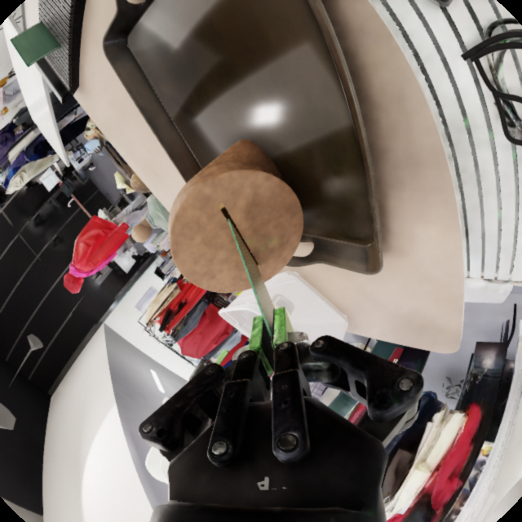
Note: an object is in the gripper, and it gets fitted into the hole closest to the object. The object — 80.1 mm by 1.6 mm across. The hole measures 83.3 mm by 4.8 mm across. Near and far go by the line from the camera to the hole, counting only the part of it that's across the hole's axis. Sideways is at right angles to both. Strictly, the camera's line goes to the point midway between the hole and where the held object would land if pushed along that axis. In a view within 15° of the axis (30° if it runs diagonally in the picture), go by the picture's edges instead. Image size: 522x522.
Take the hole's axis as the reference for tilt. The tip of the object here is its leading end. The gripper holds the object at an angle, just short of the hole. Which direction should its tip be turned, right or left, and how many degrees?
Left, 7 degrees
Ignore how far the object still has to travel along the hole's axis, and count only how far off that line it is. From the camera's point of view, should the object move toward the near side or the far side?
Toward the near side.
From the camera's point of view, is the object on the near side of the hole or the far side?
The far side.
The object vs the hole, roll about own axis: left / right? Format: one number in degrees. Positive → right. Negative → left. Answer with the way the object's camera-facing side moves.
+1
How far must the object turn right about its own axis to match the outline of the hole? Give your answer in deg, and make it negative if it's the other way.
-1
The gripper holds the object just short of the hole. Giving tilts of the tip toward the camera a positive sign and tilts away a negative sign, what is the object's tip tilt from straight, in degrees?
+10°
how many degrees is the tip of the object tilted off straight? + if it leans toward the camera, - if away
+10°
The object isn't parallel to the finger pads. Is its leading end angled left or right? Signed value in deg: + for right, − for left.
-10
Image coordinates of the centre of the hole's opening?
[241, 239]
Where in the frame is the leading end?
[244, 245]
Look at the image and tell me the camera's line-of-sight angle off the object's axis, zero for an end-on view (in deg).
47°
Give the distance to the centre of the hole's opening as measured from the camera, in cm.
24.9 cm
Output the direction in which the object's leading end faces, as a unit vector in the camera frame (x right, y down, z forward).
[-0.31, -0.72, 0.62]
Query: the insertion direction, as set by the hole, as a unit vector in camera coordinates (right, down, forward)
[-0.35, -0.56, 0.75]
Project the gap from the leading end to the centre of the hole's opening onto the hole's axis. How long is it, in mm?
7.0 mm
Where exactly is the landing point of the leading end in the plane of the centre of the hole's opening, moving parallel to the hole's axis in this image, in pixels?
[242, 241]
